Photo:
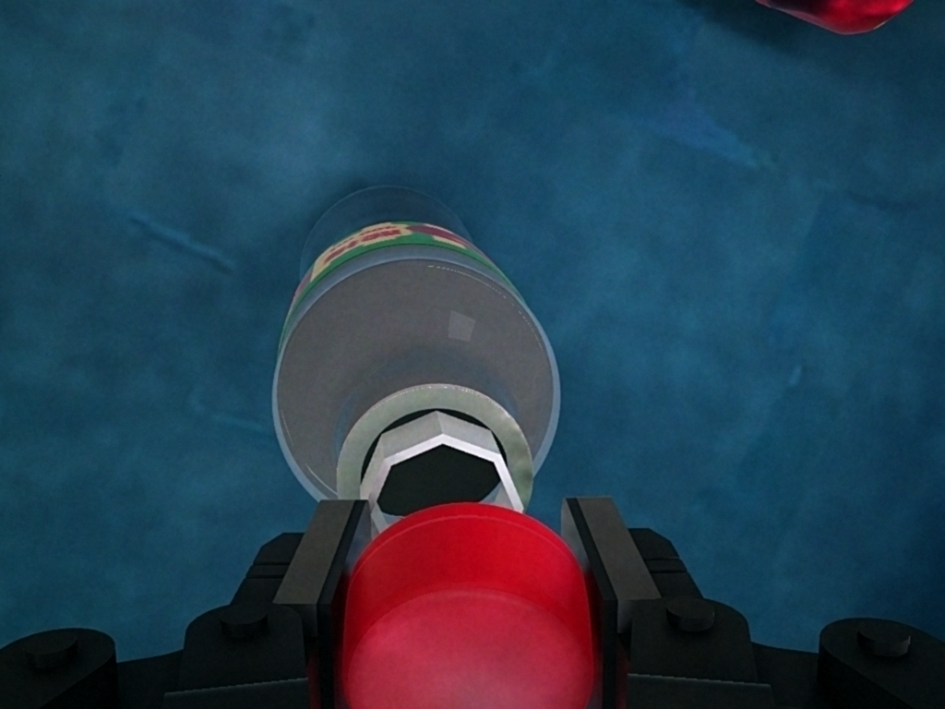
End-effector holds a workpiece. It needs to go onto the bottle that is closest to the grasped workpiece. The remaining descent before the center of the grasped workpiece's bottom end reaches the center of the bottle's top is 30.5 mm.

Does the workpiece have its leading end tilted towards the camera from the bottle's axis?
yes
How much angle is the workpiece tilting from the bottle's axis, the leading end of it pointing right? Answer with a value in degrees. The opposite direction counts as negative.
8
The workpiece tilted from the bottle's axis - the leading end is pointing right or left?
right
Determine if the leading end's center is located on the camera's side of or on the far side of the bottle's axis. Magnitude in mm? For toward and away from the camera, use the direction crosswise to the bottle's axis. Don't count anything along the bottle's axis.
far side, 0.2 mm
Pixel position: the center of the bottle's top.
(442, 511)
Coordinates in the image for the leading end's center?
(467, 603)
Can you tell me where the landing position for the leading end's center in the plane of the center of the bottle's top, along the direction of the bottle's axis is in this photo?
(446, 512)
